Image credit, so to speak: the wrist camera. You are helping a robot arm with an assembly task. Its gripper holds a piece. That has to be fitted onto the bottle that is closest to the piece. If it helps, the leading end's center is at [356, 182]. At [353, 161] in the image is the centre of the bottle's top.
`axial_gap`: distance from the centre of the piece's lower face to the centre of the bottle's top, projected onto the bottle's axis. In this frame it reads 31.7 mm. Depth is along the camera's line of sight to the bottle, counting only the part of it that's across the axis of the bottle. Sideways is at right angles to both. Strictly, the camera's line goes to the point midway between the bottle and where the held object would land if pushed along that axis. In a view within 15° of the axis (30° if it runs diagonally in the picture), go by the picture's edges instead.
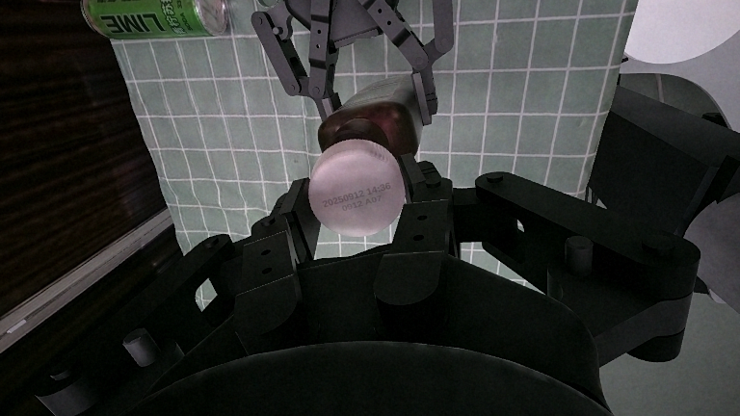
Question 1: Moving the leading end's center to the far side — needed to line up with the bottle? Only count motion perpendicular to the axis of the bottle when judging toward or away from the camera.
Yes

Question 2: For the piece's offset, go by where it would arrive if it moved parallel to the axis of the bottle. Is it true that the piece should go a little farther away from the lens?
Yes

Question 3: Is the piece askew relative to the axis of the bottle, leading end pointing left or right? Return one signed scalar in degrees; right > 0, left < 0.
-13

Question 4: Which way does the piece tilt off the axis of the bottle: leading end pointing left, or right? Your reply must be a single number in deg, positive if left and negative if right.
13
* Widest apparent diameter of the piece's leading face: 91 px
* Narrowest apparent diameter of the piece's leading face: 82 px
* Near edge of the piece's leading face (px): [379, 144]
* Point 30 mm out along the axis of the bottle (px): [338, 183]
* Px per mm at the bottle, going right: 1.9
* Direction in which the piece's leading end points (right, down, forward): [-0.05, -0.49, 0.87]
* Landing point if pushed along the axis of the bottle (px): [370, 158]
